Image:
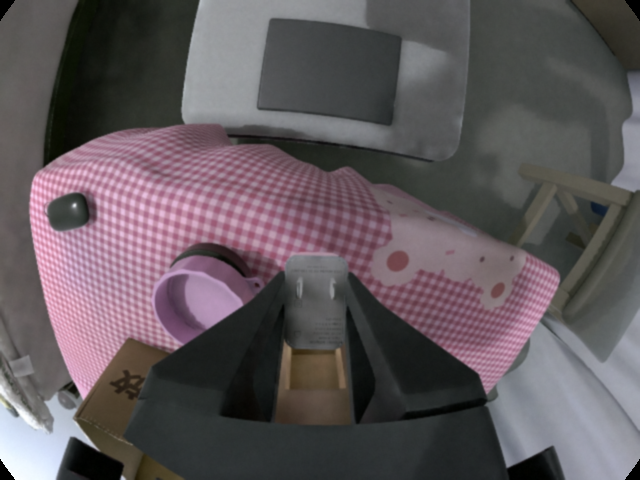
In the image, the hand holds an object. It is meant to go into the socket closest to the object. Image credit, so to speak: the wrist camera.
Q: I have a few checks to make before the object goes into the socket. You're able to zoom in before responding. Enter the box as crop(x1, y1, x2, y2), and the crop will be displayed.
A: crop(190, 200, 420, 430)
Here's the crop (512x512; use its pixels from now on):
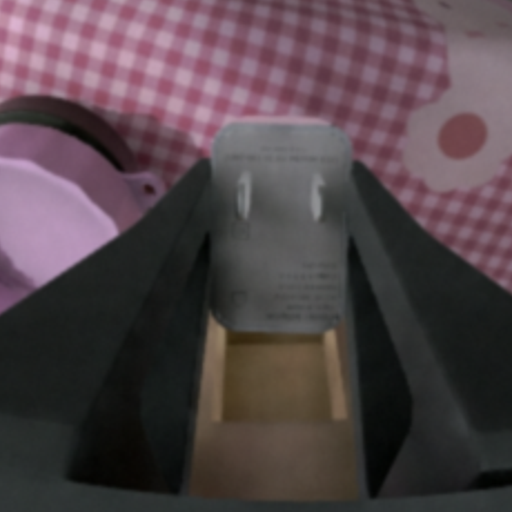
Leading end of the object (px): (277, 296)
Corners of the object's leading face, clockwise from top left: (233, 268), (321, 270), (337, 333), (217, 330)
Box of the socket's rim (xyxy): [211, 284, 347, 421]
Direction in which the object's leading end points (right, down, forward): [-0.03, 1.00, -0.02]
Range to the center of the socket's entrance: 14.8 cm
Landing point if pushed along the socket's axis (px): (277, 345)
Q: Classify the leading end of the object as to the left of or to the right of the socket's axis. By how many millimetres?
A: 0 mm
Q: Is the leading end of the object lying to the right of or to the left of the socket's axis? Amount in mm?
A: 0 mm
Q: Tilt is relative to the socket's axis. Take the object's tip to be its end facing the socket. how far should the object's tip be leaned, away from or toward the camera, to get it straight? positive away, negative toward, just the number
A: +22°
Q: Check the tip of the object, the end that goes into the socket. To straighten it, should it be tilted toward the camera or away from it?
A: Away from it
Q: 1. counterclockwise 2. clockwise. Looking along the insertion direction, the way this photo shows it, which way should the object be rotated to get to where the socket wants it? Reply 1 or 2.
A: 1
